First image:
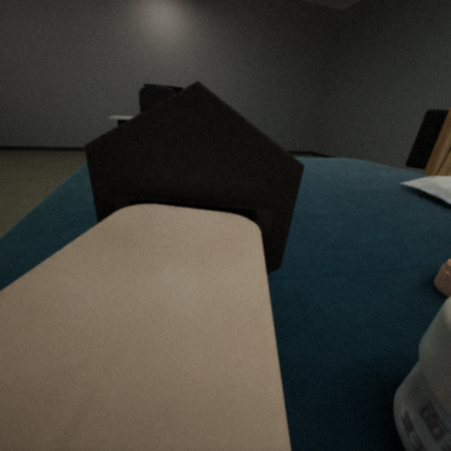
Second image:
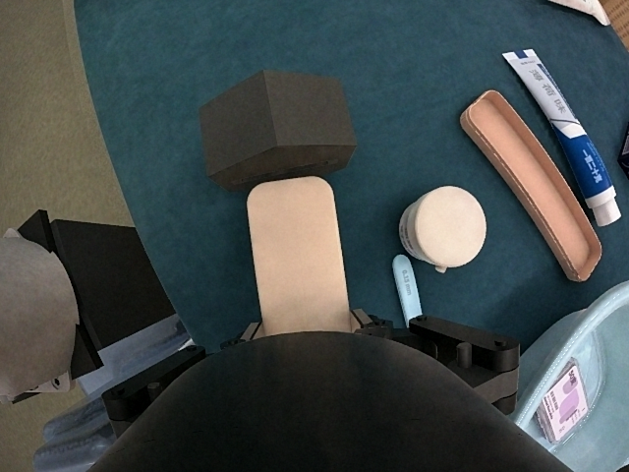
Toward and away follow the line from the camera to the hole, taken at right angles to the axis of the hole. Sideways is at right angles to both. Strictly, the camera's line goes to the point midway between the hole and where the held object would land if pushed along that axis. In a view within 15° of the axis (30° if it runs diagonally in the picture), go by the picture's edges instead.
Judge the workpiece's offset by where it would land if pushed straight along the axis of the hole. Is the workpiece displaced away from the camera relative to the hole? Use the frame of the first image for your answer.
No
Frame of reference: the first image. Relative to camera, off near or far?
Near
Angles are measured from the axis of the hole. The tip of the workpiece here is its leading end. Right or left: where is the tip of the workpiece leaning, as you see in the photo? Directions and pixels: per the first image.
right
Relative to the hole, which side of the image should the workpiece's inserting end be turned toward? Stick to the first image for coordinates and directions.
Left
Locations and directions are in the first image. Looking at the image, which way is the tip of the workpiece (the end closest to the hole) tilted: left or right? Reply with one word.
right
